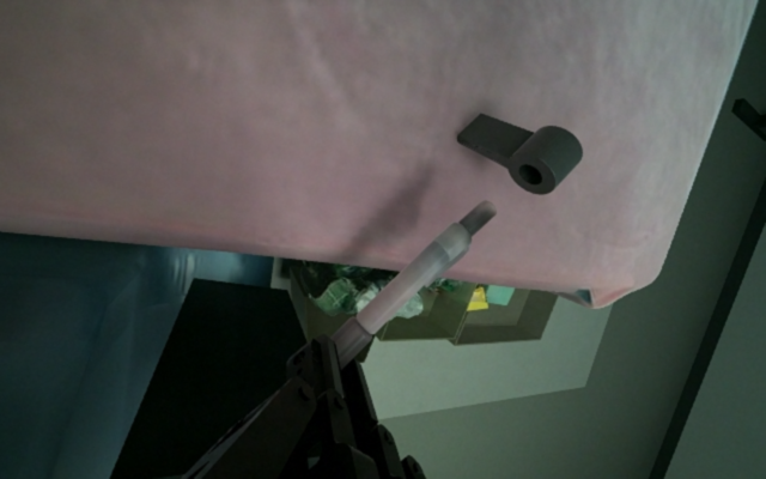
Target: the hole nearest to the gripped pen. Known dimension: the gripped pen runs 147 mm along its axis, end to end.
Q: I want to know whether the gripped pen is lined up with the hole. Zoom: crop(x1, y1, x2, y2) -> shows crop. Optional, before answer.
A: crop(430, 110, 590, 270)
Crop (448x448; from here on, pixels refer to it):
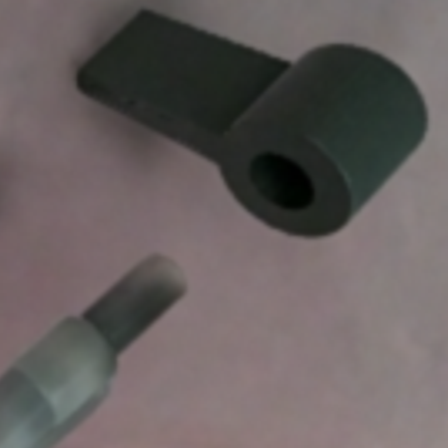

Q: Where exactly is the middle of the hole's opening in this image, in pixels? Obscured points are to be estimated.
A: (280, 182)

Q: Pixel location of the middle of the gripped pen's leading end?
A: (169, 270)

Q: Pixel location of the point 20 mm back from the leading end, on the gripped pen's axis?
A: (97, 339)

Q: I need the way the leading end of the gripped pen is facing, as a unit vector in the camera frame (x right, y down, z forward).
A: [0.73, -0.67, 0.11]

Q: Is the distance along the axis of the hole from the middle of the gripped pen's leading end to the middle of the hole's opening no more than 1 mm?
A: no

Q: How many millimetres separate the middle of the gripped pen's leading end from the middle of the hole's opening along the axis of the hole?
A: 32.6 mm

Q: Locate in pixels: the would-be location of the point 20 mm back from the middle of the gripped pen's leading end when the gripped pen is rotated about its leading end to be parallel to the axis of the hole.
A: (101, 340)

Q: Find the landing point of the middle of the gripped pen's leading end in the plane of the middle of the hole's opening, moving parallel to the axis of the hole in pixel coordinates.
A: (274, 161)

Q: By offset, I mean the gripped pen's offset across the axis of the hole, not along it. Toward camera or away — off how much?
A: 3.7 mm toward the camera.

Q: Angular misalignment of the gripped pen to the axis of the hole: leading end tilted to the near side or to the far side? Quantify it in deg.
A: near side, 3°

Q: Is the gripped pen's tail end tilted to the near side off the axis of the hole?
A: no
